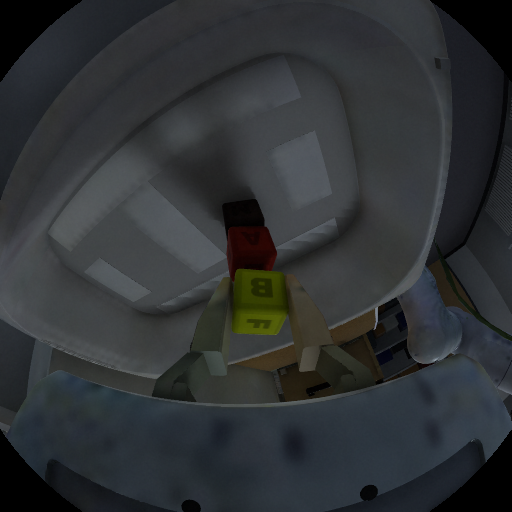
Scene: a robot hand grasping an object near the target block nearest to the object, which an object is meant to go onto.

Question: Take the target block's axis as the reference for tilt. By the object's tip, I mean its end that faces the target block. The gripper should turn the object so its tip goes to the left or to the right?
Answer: So the tip goes to the left.
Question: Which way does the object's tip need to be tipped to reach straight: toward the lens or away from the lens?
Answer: Toward the lens, by 7°.
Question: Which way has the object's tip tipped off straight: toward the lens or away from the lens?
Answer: Away from the lens, by 7°.
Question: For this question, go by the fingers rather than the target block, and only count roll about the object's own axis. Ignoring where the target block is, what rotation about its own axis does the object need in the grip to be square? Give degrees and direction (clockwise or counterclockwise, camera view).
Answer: 10° counterclockwise
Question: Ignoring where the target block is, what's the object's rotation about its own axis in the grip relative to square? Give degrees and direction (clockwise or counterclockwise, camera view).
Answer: 10° clockwise
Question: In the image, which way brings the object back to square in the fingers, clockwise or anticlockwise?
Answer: anticlockwise
